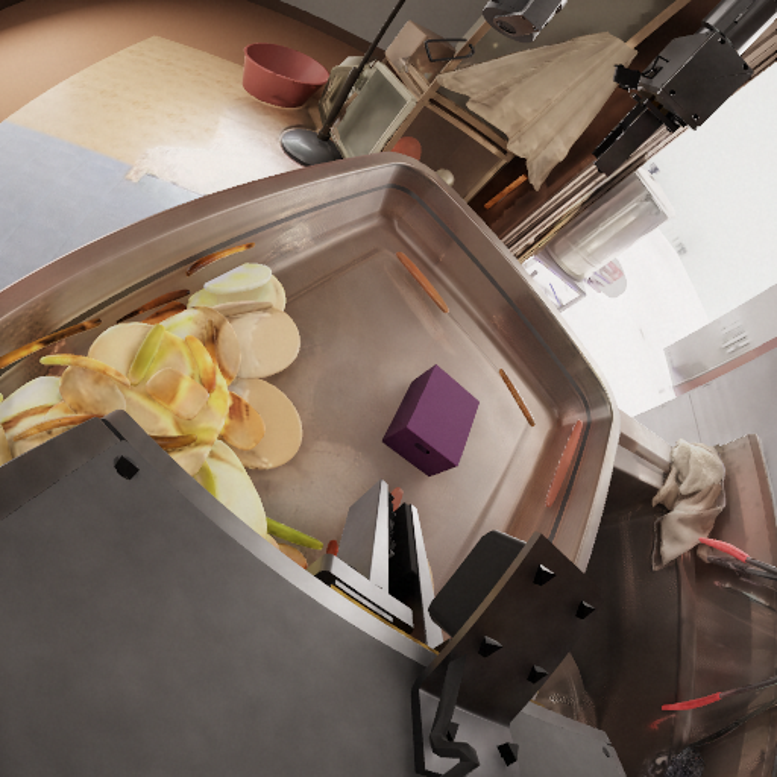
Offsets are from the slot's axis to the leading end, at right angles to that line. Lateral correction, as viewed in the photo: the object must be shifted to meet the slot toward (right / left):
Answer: Right
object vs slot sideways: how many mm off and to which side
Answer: 2 mm, left
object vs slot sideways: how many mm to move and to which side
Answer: 2 mm, right
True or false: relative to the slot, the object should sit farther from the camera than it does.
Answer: False
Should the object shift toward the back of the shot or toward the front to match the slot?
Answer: Toward the front
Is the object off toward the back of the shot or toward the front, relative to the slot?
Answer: Toward the back
